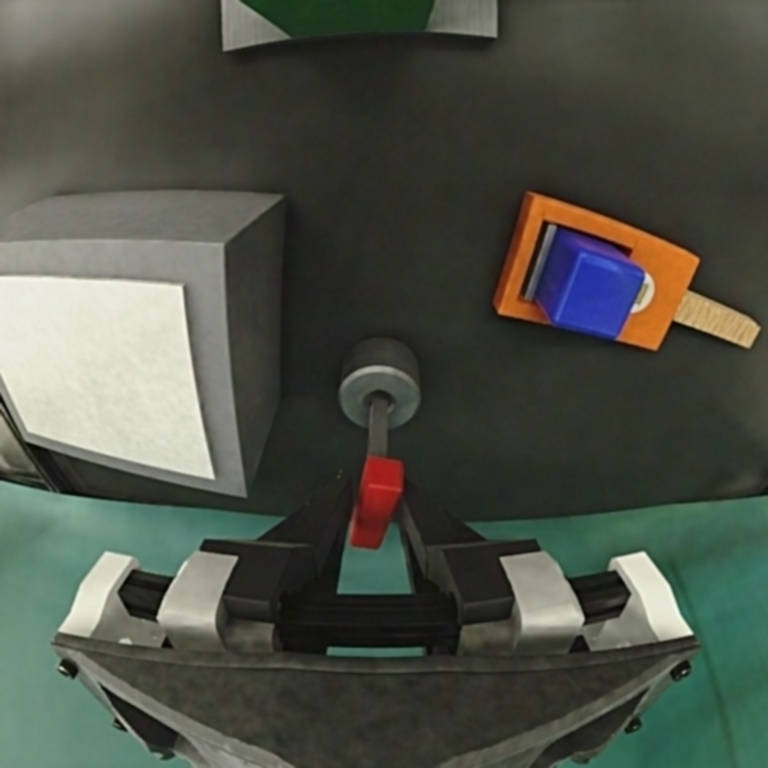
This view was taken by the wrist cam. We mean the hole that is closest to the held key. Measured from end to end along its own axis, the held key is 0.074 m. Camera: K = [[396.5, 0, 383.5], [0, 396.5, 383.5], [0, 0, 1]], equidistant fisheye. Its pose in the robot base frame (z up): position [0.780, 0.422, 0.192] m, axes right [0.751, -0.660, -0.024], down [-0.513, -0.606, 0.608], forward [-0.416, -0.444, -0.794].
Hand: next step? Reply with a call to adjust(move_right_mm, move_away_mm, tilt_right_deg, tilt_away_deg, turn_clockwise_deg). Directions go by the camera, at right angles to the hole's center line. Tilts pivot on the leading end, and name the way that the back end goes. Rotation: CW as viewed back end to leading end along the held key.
adjust(-0.2, -0.2, 0, 1, 0)
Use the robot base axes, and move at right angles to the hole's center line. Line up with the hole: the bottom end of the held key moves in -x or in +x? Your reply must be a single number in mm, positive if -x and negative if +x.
0.0
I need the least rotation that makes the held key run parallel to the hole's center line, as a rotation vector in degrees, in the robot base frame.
[1, -1, 0]
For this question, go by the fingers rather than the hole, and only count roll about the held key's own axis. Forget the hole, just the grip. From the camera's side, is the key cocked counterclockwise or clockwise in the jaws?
clockwise
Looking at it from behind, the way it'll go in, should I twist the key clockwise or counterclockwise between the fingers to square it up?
counterclockwise
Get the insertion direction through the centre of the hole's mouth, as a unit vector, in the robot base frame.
[0.00, 0.00, -1.00]
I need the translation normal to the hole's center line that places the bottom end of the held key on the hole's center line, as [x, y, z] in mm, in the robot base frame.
[0.0, 0.3, 0.0]
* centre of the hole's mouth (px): (379, 402)
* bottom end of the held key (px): (379, 403)
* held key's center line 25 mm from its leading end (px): (377, 437)
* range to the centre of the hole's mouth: 20.9 cm
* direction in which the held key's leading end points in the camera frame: [0.02, -0.60, 0.80]
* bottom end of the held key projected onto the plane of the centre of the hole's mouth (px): (379, 402)
